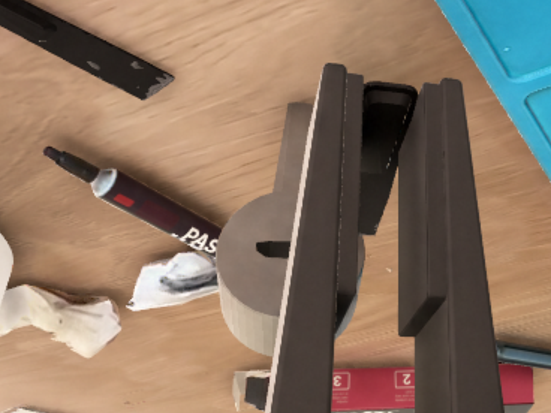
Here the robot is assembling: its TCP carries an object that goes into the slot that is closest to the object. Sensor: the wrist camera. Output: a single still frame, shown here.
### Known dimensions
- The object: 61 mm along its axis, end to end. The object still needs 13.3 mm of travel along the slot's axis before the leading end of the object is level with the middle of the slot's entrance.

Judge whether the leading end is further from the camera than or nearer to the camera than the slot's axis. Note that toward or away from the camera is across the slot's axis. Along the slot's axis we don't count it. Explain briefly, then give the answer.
Leading end at [343, 235], slot at [291, 250]
Gap along the axis ≈ 13.3 mm
Pushed straight in, it lands at [339, 262]
Its miss has a component of 9.4 px nearer to the camera
Scale that way ≈ 3.47 px/mm
Offset = 9.4 / 3.47 = 2.7 mm
Answer: Nearer
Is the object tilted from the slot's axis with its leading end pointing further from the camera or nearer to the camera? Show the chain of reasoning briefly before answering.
Leading end at [343, 235]
50 mm back along its center line: [382, 121]
If it were straight, that would be at [361, 103]
The difference has a component of 15.1 px nearer to the camera
At about 4.01 px/mm, that's 15.1 / 4.01 = 3.8 mm
Its rear end leans asin(3.8 / 50) = 4° that way, so its leading end points further from the camera
Answer: Further
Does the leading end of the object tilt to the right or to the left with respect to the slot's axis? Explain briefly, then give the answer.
Leading end at [343, 235]
50 mm back along its center line: [382, 121]
If it were straight, that would be at [361, 103]
The difference has a component of 21.9 px to the right
At about 5.24 px/mm, that's 21.9 / 5.24 = 4.2 mm
Its rear end leans asin(4.2 / 50) = 5° that way, so its leading end points to the left
Answer: Left
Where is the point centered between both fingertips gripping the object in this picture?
[382, 108]
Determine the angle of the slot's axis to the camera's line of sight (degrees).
29
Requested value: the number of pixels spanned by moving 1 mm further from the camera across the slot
3.5
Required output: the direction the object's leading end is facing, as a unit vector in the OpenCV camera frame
[-0.27, 0.55, 0.79]
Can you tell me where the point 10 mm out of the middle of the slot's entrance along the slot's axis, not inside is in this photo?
[292, 229]
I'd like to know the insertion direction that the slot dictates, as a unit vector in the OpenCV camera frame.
[-0.18, 0.62, 0.76]
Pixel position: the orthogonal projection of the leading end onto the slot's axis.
[292, 223]
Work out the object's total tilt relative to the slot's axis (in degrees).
6
